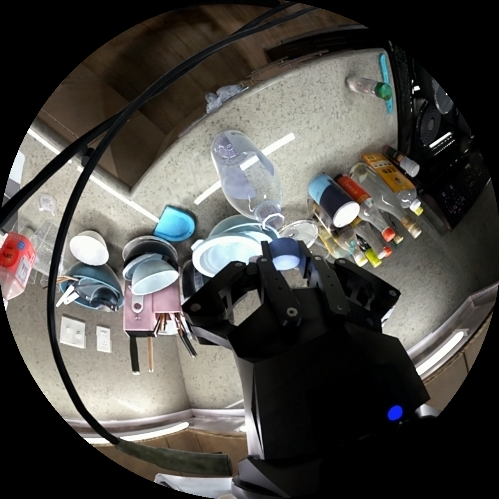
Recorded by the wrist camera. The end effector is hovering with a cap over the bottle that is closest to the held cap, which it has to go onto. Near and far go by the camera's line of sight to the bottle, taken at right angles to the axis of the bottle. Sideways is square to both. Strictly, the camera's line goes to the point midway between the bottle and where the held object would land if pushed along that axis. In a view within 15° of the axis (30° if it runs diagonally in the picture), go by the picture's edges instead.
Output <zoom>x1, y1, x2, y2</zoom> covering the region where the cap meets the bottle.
<zoom>210, 180, 310, 280</zoom>
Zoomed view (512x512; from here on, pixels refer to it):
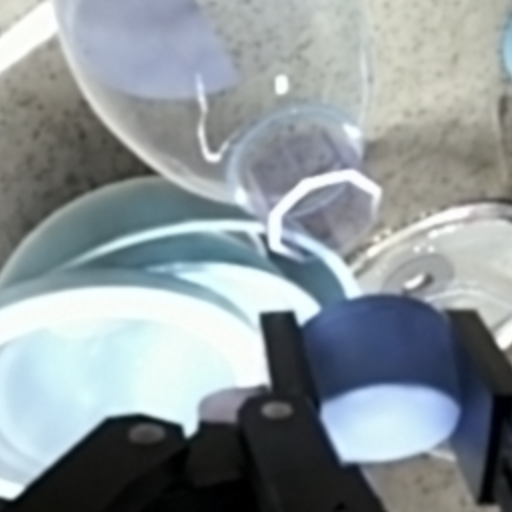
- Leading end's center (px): [371, 341]
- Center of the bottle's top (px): [325, 218]
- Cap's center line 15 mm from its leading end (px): [379, 409]
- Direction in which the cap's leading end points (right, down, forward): [0.00, -0.83, 0.56]
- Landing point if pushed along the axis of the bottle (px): [323, 246]
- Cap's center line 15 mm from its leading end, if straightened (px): [401, 403]

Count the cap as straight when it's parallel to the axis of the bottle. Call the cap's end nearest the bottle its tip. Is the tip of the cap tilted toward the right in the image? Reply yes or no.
yes

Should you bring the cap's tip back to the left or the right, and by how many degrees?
The left, 16°

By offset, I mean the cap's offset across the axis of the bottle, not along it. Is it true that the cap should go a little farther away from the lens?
No

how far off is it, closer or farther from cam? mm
farther, 7.5 mm
